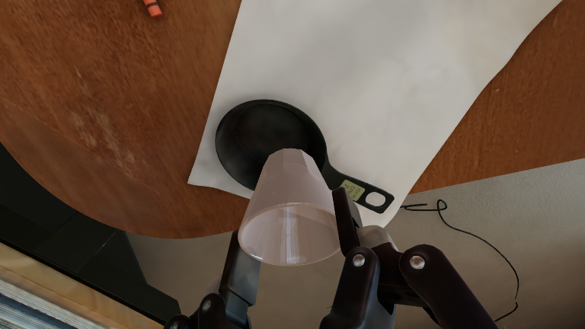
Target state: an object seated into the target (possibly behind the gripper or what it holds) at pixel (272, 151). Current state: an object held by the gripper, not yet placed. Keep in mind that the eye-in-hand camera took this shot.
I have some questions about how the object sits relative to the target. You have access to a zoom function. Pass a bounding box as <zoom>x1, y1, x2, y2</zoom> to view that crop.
<zoom>170, 50, 420, 300</zoom>
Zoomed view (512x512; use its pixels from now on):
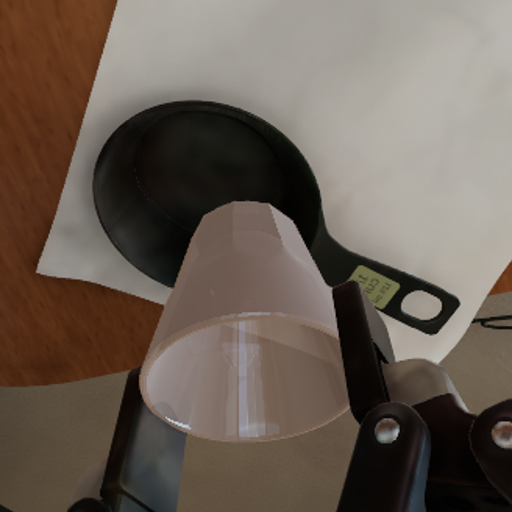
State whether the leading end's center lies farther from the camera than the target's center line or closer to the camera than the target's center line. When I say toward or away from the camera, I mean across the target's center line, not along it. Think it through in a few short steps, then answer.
Leading end at (244, 239), target at (209, 208)
Gap along the axis ≈ 30.7 mm
Pushed straight in, it lands at (243, 204)
Its miss has a component of 4.9 px closer to the camera
Scale that way ≈ 2.35 px/mm
Offset = 4.9 / 2.35 = 2.1 mm
Answer: closer
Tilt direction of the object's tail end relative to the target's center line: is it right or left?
right
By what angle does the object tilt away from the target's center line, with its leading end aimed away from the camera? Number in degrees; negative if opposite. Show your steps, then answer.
If it were straight, the object would be seen about 27° from end-on
It's seen about 42° from end-on
Its tail end leans 42 - 27 = 15° farther from the camera, so its leading end points closer to the camera
Answer: -15
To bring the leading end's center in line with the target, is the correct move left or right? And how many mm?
13.3 mm left
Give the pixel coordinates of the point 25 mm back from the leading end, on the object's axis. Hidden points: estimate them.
(248, 294)
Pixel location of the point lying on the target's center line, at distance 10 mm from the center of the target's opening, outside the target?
(208, 218)
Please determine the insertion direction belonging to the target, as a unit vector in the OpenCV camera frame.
[-0.03, -0.44, 0.90]
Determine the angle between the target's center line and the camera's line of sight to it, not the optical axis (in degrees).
23
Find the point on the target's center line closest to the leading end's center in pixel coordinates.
(205, 243)
